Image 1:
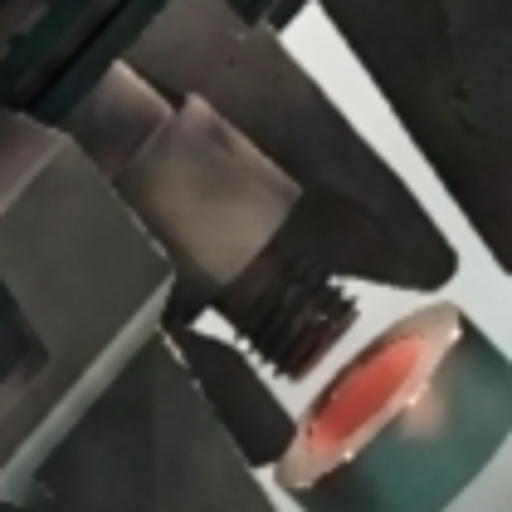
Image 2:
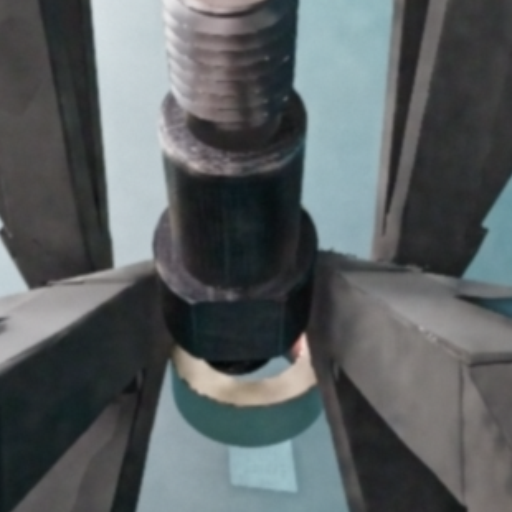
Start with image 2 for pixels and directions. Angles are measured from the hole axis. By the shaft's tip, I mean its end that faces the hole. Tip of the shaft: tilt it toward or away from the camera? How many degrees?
Toward, 14°

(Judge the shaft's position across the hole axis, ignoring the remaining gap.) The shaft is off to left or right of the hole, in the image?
Left

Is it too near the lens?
Yes

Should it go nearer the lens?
No

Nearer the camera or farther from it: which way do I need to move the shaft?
Farther from it.
